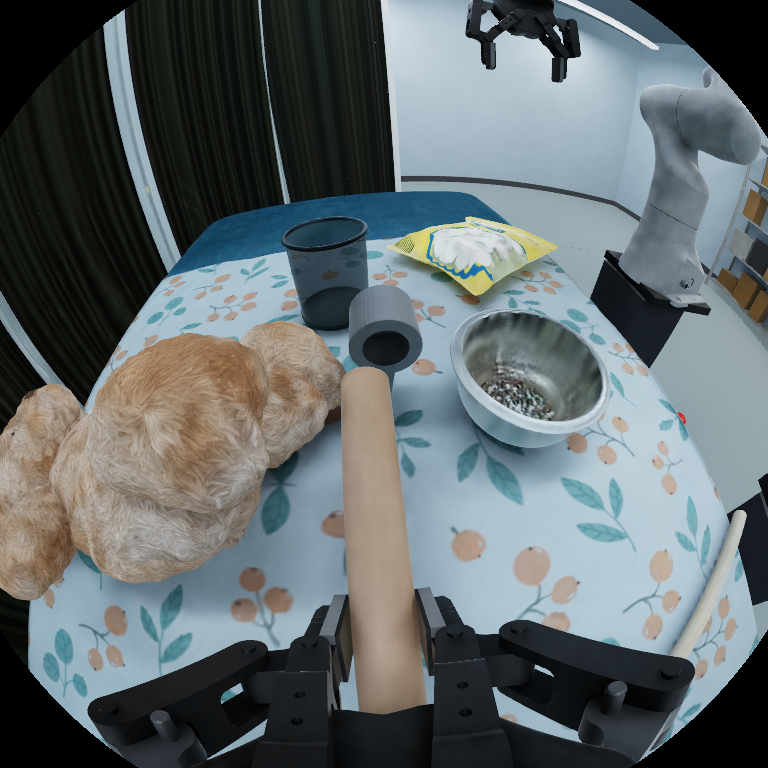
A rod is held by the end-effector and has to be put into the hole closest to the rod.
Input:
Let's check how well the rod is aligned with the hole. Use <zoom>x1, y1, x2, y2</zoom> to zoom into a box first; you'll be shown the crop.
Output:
<zoom>260, 230, 560, 530</zoom>
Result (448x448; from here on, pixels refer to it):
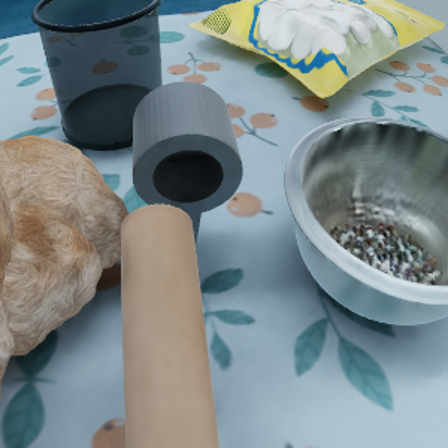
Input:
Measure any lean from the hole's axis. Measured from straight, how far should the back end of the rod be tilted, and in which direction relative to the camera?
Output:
3°, toward the camera
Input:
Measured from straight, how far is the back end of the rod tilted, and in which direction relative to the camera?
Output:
3°, away from the camera
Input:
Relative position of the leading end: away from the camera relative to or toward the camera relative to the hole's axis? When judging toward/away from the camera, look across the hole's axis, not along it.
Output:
Toward
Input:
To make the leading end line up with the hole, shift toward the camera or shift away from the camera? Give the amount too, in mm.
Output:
Away, 6.8 mm
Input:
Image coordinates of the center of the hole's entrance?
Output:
[188, 177]
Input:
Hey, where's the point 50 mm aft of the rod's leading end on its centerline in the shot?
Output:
[165, 347]
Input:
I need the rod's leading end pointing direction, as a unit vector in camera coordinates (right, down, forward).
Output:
[-0.09, -0.79, 0.61]
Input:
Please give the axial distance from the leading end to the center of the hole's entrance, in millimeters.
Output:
32.8 mm
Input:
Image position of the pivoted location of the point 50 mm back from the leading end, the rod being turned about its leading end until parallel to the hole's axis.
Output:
[162, 344]
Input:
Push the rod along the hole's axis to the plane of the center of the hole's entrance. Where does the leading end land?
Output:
[154, 168]
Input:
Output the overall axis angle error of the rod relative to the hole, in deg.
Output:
3°
